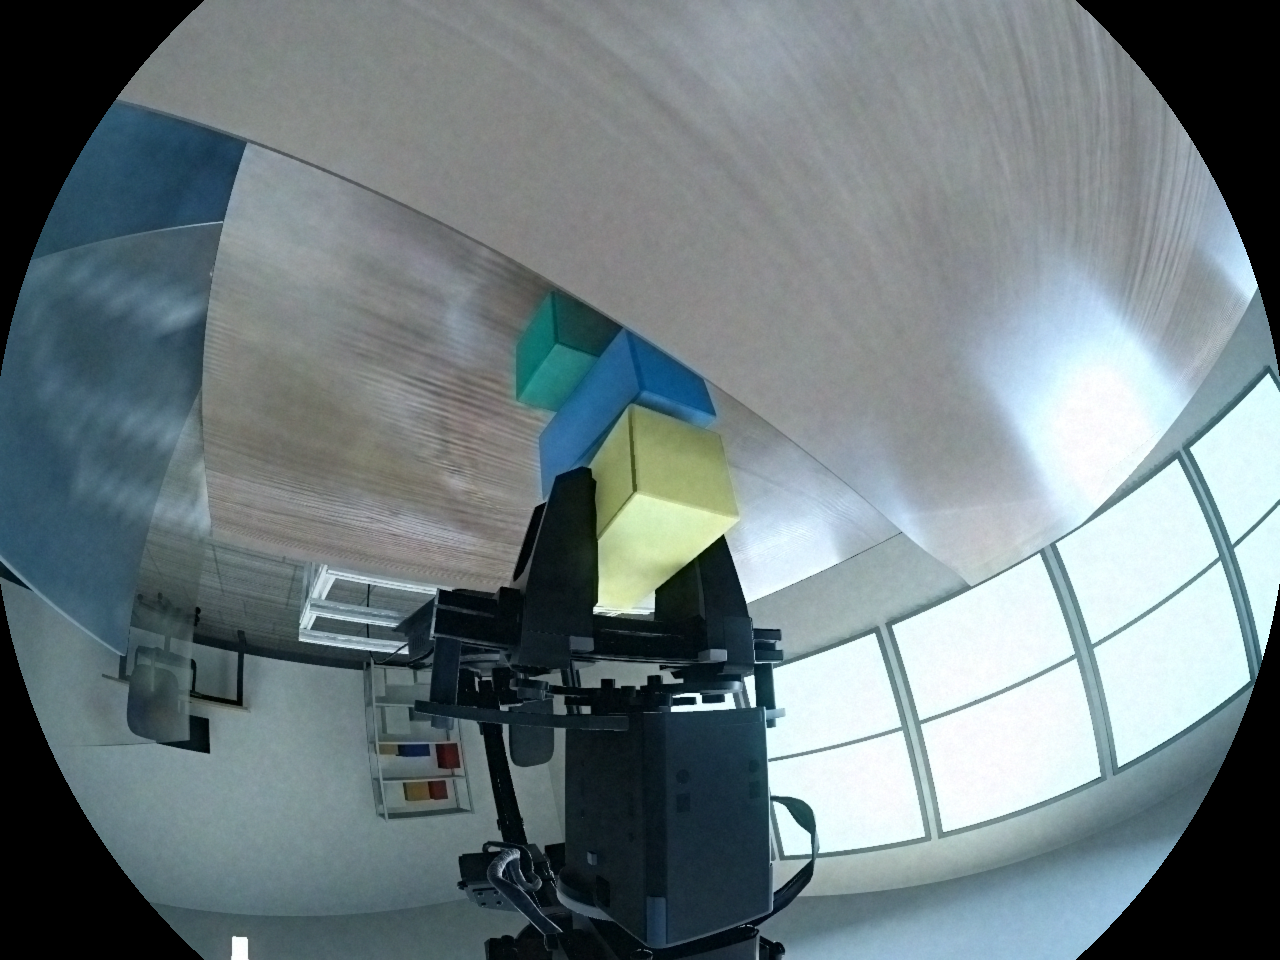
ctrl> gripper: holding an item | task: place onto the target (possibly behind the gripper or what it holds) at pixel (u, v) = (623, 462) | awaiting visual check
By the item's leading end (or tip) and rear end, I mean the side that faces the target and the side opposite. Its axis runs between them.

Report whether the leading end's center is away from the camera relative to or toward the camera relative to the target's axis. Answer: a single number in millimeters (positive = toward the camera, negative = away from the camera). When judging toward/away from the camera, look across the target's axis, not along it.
0.3

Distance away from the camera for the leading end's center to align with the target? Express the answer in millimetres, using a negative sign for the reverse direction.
0.3

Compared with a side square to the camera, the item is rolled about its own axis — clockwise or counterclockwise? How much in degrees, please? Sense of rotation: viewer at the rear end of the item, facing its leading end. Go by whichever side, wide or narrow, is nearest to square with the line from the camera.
Clockwise, 28°

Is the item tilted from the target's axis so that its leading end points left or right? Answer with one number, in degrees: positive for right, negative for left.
7

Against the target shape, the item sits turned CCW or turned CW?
CCW

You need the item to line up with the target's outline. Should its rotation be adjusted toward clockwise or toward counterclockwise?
It should be adjusted toward clockwise.

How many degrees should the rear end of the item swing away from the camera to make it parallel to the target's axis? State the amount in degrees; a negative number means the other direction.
8

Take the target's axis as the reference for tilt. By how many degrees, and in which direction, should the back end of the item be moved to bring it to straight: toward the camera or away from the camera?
8°, away from the camera

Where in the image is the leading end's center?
(626,483)

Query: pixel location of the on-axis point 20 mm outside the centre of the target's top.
(634,519)

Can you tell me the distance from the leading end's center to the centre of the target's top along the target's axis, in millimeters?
7.7 mm

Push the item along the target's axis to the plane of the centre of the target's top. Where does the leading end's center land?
(622,462)

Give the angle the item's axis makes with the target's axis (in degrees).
11°
